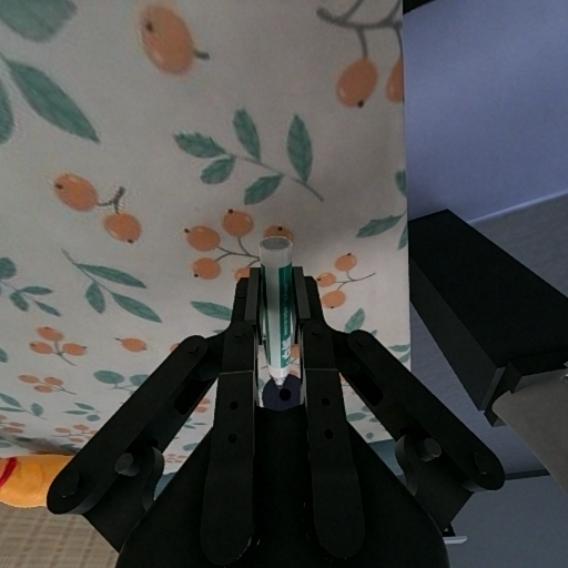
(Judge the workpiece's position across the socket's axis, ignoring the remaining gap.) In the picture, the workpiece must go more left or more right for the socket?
More right
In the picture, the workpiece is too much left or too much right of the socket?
Too much left
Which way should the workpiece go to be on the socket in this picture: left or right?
right
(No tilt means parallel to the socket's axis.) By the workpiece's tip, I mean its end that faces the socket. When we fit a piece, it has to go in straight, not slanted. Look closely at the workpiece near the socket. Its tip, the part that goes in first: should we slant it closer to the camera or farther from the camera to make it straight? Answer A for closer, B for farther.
B
